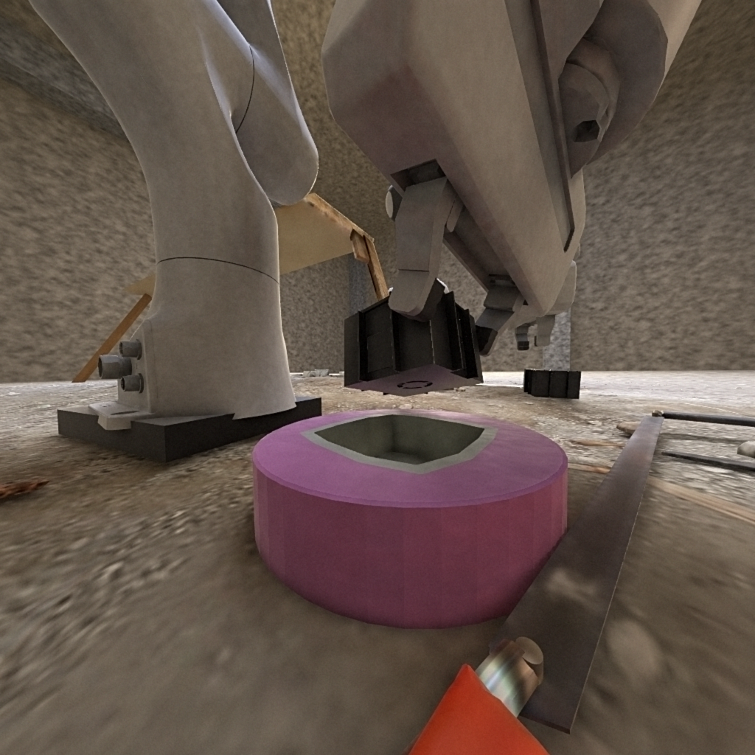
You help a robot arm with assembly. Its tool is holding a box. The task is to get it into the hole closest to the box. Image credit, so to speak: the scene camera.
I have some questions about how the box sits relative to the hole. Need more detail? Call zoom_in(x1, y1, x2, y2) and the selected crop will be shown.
zoom_in(240, 250, 530, 540)
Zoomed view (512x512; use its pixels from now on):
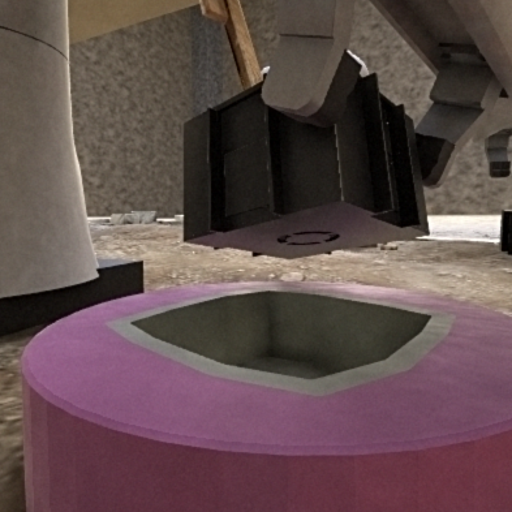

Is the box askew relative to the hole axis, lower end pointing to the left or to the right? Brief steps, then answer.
Lower end at (307, 238)
30 mm back along its center line: (302, 160)
If it were straight, that would be at (307, 154)
The difference has a component of 4.6 px to the left
At about 2.77 px/mm, that's 4.6 / 2.77 = 1.7 mm
Its upper end leans asin(1.7 / 30) = 3° that way, so its lower end points to the right
=> right

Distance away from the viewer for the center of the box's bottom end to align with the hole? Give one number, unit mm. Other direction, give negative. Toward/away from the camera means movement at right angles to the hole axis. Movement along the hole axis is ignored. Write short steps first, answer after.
Lower end at (307, 238), hole at (282, 319)
Gap along the axis ≈ 22.4 mm
Pushed straight in, it lands at (308, 300)
Its miss has a component of 18.7 px away from the viewer
Scale that way ≈ 0.71 px/mm
Offset = 18.7 / 0.71 = 26.3 mm
=> -26.3

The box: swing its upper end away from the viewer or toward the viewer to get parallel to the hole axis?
toward

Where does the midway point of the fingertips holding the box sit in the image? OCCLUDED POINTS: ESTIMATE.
(364, 159)

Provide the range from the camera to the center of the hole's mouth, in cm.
13.0 cm

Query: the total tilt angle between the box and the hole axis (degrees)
16°
